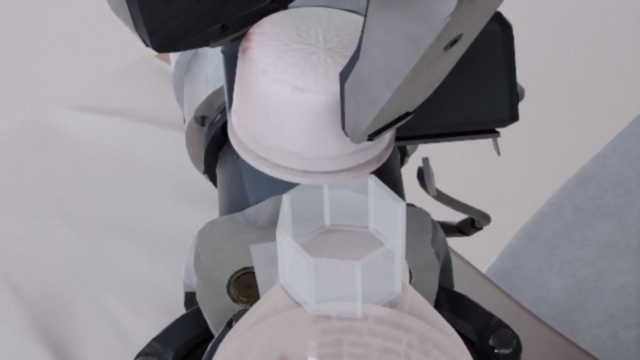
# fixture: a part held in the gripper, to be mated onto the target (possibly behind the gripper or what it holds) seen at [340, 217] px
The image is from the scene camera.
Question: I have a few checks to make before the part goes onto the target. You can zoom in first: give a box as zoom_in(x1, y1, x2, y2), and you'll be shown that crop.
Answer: zoom_in(150, 10, 460, 320)
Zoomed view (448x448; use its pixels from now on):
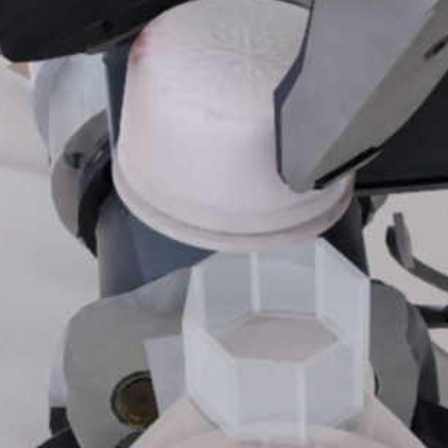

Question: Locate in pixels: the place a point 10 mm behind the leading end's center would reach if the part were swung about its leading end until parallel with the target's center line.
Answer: (231, 120)

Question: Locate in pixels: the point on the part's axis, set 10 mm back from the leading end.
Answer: (238, 116)

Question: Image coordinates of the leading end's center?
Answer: (233, 174)

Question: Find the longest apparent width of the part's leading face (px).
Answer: 241

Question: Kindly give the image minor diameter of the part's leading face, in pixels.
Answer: 149

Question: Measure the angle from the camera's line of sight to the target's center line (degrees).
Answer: 43

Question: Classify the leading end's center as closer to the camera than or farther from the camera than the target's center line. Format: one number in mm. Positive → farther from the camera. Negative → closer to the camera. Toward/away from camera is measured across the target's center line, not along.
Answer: 8.4

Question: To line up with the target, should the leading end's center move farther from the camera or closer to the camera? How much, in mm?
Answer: 8.4 mm closer

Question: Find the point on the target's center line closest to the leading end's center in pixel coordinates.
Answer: (273, 215)

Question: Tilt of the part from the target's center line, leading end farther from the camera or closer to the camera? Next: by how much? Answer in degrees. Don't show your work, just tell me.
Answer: 6 degrees closer

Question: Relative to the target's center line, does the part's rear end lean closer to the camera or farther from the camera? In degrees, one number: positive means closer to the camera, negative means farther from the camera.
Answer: -6

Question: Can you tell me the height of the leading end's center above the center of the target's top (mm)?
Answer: 16.7

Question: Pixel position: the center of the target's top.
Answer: (275, 299)

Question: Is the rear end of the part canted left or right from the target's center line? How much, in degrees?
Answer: 6 degrees right
